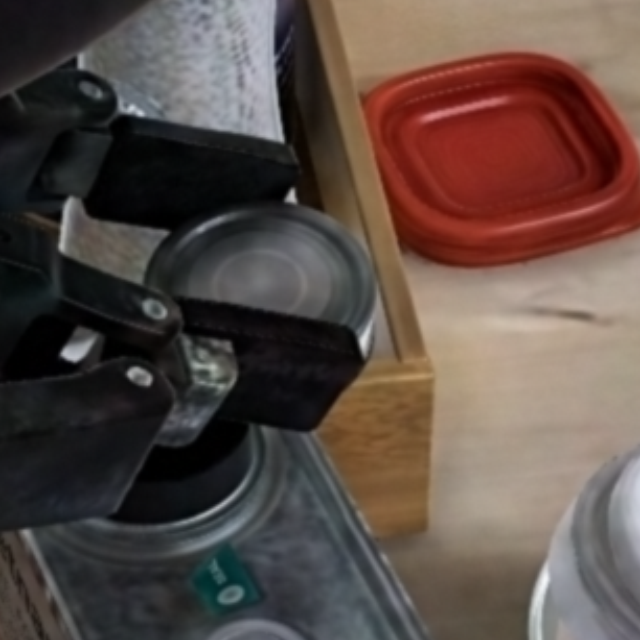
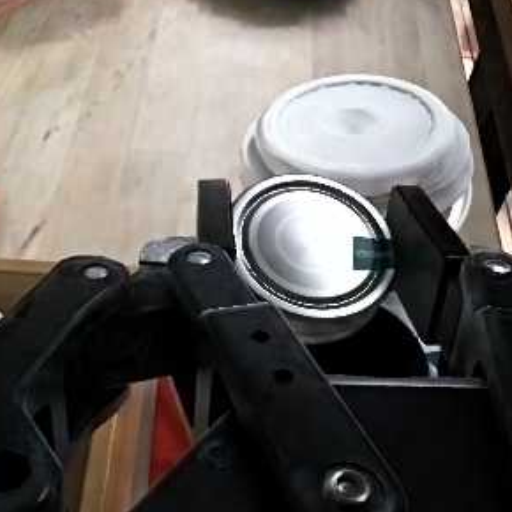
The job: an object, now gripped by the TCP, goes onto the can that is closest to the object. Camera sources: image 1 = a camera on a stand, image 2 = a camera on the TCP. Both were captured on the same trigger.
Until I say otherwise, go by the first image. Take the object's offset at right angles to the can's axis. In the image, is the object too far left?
No
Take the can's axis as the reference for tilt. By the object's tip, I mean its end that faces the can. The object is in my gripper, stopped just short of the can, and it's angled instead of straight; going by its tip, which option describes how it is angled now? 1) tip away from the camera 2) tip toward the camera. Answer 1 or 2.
1
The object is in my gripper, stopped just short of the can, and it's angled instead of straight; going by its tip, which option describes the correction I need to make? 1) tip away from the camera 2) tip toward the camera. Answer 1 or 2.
2
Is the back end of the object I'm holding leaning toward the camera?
Yes.
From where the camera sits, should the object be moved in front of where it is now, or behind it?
in front
